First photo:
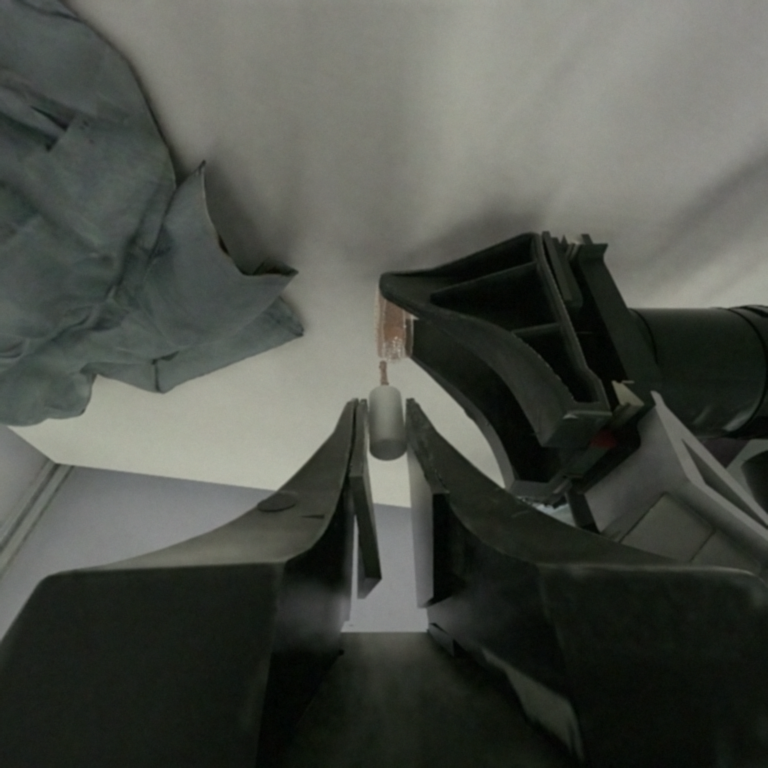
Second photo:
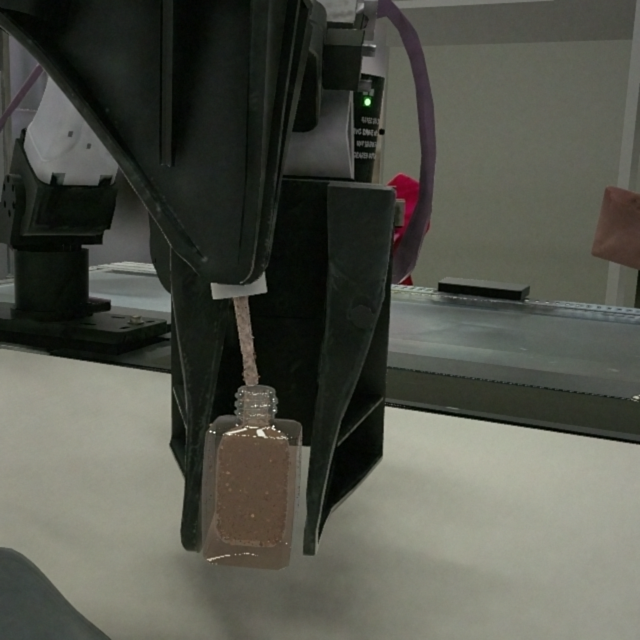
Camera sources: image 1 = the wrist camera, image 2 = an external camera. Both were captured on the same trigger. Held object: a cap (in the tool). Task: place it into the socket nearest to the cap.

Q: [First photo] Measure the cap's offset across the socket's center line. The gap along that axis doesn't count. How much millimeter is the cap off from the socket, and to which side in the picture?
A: 5 mm to the left

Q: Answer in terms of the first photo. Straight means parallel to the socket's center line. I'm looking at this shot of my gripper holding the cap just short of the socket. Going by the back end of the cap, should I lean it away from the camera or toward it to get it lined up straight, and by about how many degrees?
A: Away from the camera, 10°

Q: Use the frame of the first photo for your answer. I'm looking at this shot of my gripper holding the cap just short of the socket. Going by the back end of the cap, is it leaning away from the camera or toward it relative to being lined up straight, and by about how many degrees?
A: Toward the camera, 10°

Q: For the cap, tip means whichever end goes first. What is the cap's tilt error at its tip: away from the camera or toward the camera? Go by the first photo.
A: The tip is off by 10° away from the camera.

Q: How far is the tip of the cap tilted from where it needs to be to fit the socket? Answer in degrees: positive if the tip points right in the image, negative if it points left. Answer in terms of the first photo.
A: -5°

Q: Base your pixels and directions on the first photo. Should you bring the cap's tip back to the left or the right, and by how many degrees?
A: The right, 5°
